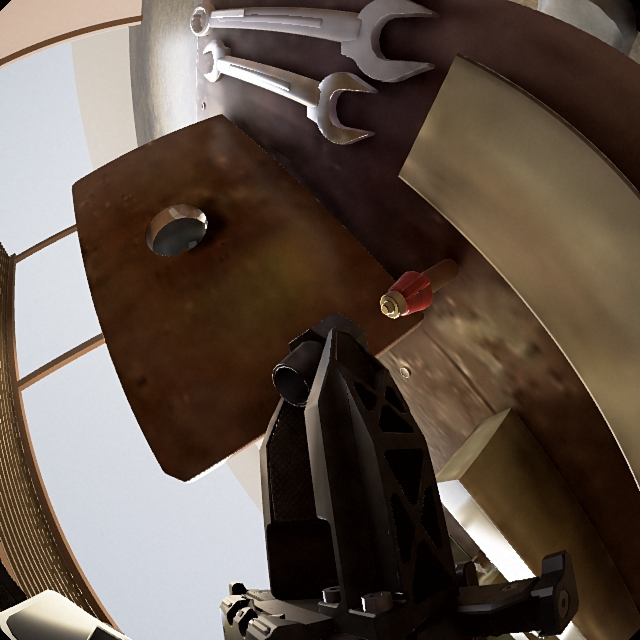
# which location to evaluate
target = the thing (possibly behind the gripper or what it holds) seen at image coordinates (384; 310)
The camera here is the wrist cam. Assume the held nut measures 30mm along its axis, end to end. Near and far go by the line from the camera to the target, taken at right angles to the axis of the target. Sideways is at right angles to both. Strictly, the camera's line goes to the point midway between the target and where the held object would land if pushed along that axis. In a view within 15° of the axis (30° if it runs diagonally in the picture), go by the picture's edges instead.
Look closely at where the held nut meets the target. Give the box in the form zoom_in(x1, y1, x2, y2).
zoom_in(260, 300, 420, 460)
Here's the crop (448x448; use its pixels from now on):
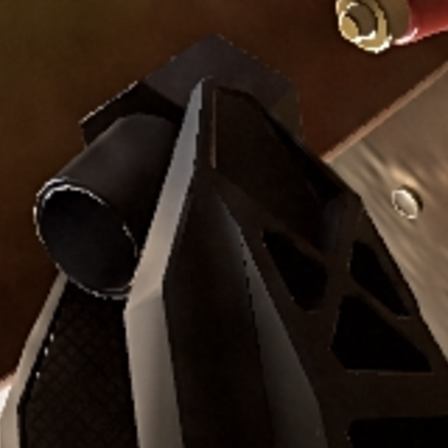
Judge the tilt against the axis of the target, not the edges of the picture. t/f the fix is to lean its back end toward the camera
false
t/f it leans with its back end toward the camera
true
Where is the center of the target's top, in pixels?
x=348, y=28
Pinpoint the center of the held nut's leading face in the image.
x=228, y=121
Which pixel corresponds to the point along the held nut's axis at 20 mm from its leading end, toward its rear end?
x=140, y=196
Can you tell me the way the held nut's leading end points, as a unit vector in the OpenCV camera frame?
[0.55, -0.37, 0.75]
